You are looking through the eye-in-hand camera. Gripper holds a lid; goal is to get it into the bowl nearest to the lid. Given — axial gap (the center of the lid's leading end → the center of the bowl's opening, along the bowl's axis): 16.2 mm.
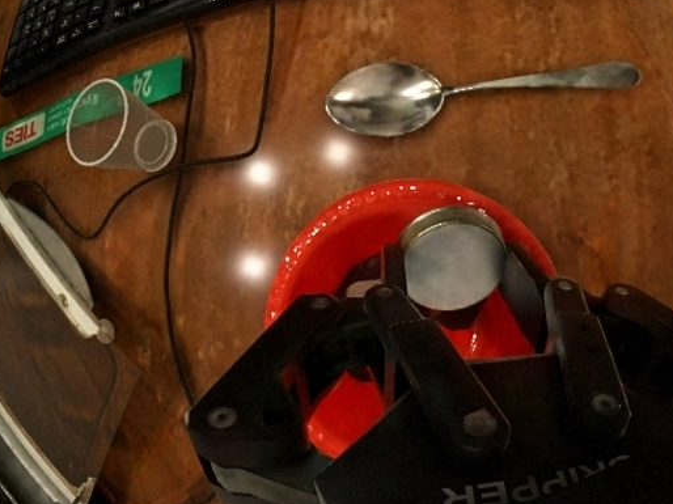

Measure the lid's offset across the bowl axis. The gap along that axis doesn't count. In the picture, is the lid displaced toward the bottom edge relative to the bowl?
No
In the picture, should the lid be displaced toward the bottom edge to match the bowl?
Yes
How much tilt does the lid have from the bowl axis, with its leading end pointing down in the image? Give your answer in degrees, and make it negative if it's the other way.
-34
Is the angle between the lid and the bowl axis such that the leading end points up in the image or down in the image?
up
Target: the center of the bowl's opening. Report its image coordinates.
(416, 341)
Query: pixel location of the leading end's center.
(449, 253)
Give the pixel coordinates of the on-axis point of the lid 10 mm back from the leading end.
(453, 268)
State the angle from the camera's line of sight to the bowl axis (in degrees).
12 degrees
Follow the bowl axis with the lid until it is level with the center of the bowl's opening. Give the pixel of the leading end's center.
(448, 253)
